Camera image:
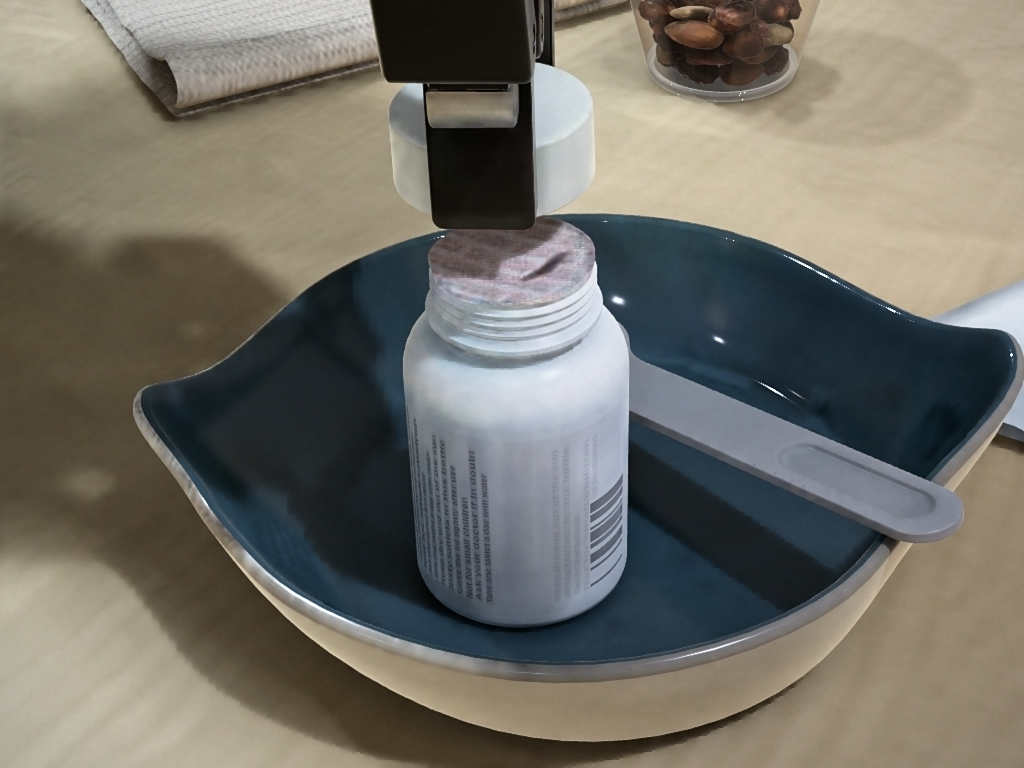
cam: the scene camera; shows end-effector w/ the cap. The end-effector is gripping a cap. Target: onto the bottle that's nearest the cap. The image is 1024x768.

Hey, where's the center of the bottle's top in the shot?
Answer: [511, 256]

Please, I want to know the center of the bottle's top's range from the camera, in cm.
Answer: 39.4 cm

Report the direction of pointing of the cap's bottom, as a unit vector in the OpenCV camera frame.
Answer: [0.05, 0.81, 0.59]

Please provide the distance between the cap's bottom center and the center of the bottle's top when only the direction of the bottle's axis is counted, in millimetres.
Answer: 11.7 mm

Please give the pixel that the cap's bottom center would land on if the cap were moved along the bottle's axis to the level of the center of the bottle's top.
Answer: [496, 218]

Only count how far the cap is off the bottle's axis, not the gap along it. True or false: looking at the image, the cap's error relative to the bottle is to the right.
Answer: False

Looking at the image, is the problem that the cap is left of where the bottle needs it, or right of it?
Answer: It's left of it.

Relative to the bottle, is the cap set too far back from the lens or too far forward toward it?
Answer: Too far back from the lens, 16.1 mm.

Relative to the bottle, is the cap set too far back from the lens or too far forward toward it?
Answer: Too far back from the lens, 16.1 mm.

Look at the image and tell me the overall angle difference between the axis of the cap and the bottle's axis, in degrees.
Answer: 1 deg
